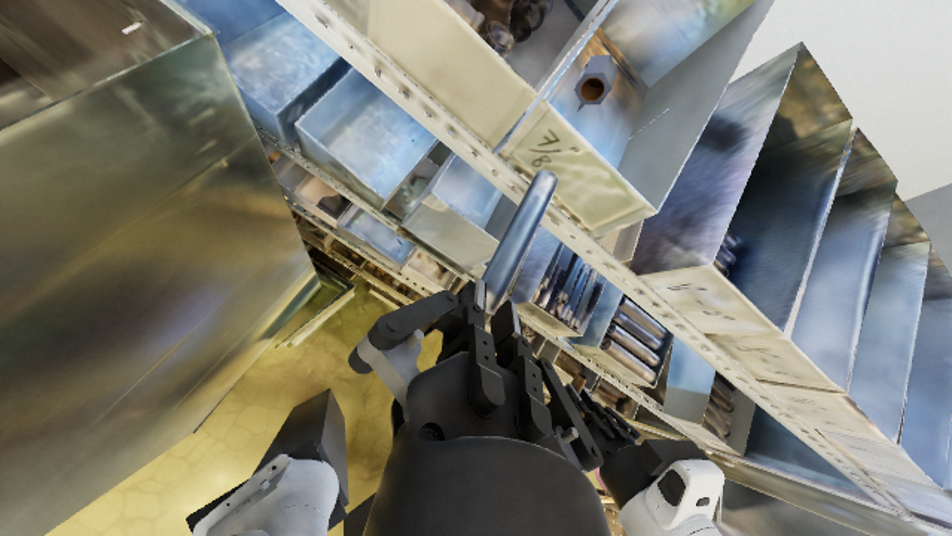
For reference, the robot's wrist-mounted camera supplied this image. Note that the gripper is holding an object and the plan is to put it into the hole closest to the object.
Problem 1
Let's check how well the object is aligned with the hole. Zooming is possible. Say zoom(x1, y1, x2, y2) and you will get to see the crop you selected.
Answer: zoom(400, 30, 720, 350)
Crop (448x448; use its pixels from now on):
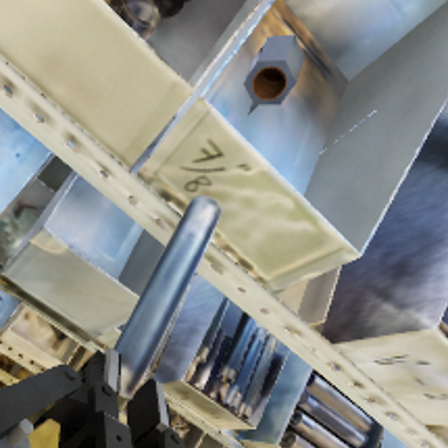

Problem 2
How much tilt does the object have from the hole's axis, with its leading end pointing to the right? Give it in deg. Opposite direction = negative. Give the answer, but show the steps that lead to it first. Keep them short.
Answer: Leading end at [206, 207]
50 mm back along its center line: [172, 274]
If it were straight, that would be at [180, 271]
The difference has a component of 6.2 px to the left
At about 1.76 px/mm, that's 6.2 / 1.76 = 3.5 mm
Its back end leans asin(3.5 / 50) = 4° that way, so its leading end points to the right
So: +4

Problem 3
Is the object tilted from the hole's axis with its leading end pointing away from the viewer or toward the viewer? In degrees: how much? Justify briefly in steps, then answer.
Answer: If it were straight, the object would be seen about 46° from end-on
It's seen about 55° from end-on
Its back end leans 55 - 46 = 9° away from the viewer, so its leading end points toward the viewer
So: toward, 9°

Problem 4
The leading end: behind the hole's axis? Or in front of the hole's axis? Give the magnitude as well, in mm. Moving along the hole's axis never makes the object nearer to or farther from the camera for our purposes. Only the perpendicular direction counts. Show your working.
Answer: Leading end at [206, 207], hole at [269, 84]
Gap along the axis ≈ 139.8 mm
Pushed straight in, it lands at [261, 71]
Its miss has a component of 10.0 px toward the viewer
Scale that way ≈ 1.42 px/mm
Offset = 10.0 / 1.42 = 7.0 mm
So: in front, 7.0 mm

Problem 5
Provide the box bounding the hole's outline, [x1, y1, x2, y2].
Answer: [253, 68, 285, 98]

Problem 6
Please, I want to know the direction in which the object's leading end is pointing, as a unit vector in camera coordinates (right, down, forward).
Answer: [0.45, -0.86, 0.23]
